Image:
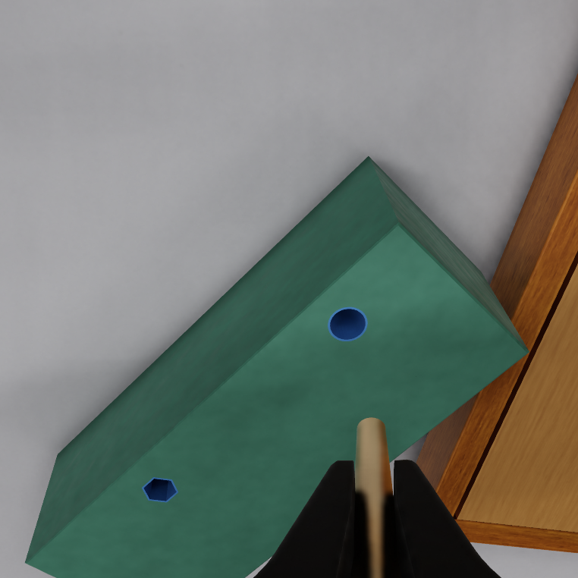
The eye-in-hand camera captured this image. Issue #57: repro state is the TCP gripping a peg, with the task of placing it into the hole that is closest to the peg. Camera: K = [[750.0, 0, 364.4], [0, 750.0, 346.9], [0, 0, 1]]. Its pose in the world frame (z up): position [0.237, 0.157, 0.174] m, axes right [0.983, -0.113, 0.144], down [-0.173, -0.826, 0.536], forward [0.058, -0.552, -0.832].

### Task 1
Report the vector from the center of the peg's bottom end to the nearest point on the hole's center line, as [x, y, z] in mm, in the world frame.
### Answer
[0.2, 2.3, 0.0]

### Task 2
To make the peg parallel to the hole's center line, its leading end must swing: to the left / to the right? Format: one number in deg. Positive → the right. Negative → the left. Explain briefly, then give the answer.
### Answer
Leading end at [371, 429]
30 mm back along its center line: [375, 557]
If it were straight, that would be at [403, 561]
The difference has a component of 25.8 px to the left
At about 7.08 px/mm, that's 25.8 / 7.08 = 3.6 mm
Its rear end leans asin(3.6 / 30) = 7° that way, so its leading end points to the right
So: -7

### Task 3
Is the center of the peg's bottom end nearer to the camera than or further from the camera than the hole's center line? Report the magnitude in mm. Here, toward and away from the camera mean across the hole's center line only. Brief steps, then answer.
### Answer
Leading end at [371, 429], hole at [347, 324]
Gap along the axis ≈ 32.2 mm
Pushed straight in, it lands at [348, 333]
Its miss has a component of 9.0 px further from the camera
Scale that way ≈ 4.04 px/mm
Offset = 9.0 / 4.04 = 2.2 mm
So: Further, 2.2 mm

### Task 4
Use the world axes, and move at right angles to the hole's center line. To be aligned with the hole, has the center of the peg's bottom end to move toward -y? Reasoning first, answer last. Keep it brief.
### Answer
Move to the right ≈ 0.4 mm, along [1.00, 0.08, 0.00]
Move further from the camera ≈ -2.2 mm, along [0.08, -1.00, 0.00]
y: 0.4 × 0.08 + -2.2 × -1.0 = 2.2 mm
So: No

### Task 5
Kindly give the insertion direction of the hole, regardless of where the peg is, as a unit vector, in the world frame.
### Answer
[0.00, 0.00, -1.00]

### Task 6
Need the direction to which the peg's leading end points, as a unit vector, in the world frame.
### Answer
[0.13, -0.05, -0.99]

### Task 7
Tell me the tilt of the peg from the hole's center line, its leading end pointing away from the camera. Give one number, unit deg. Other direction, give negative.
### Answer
+4

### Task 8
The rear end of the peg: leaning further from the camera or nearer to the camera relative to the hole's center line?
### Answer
Nearer

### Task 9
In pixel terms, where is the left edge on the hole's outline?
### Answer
[330, 328]

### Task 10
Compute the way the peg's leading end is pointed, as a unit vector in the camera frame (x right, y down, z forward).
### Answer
[-0.01, -0.51, 0.86]
